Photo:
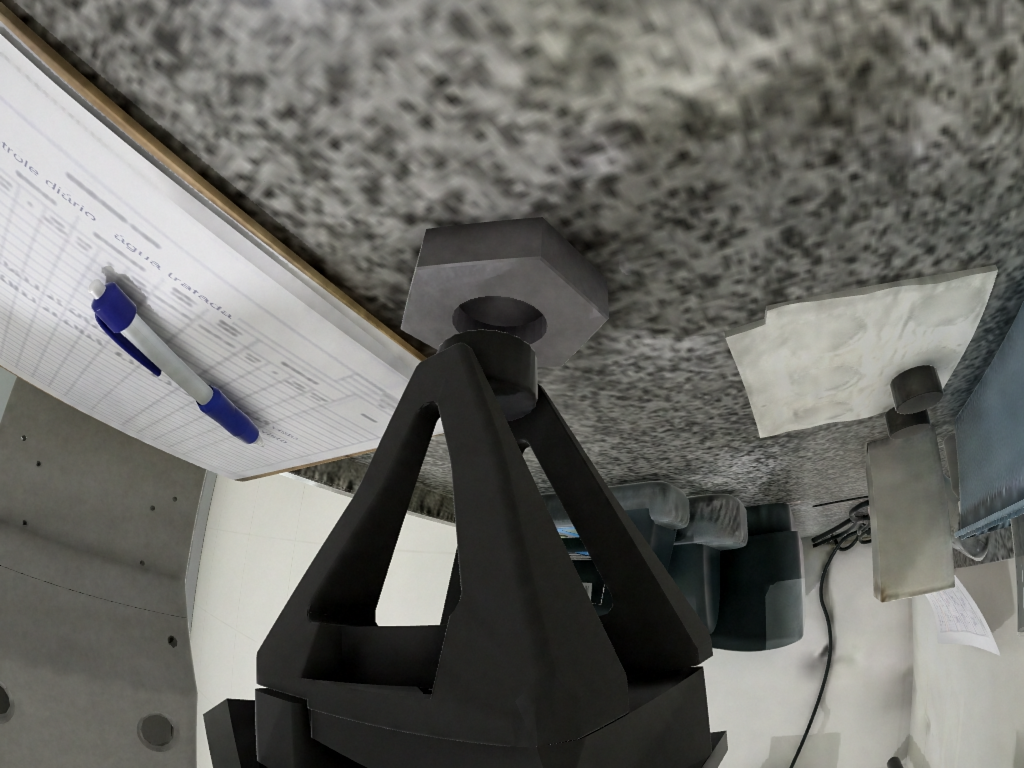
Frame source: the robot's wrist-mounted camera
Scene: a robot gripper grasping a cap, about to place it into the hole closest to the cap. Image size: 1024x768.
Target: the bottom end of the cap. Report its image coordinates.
(486, 356)
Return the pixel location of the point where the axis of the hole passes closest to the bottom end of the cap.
(495, 372)
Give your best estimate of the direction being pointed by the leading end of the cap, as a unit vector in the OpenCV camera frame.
[0.02, -0.87, 0.48]
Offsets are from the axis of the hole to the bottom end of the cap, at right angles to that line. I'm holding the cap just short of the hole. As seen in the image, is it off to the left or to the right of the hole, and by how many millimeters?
To the left, 2.5 mm
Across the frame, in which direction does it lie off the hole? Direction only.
left
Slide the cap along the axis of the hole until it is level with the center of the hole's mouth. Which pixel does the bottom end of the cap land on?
(492, 306)
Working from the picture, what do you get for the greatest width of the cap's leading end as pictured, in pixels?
101 px
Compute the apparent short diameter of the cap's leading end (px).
53 px
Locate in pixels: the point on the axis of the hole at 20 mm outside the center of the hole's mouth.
(493, 388)
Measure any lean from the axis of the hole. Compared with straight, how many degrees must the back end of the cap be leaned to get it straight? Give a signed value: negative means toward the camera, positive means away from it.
+3°
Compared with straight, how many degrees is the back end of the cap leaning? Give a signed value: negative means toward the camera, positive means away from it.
-3°
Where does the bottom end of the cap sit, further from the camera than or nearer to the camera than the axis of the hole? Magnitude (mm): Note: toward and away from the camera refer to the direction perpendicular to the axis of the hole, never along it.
Nearer, 8.1 mm
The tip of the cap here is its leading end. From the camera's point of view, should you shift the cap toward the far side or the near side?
The far side
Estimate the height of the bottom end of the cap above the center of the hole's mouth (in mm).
15.2 mm
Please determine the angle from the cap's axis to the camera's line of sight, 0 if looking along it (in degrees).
58°
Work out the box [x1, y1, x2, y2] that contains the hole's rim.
[451, 295, 547, 348]
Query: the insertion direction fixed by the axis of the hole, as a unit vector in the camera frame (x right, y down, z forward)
[0.07, -0.90, 0.44]
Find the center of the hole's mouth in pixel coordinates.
(499, 324)
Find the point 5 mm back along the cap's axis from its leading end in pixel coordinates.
(485, 373)
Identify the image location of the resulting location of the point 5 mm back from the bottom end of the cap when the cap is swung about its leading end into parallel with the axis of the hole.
(484, 374)
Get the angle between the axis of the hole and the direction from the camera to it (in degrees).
57°
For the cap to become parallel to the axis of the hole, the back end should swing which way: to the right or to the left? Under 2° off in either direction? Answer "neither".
Left
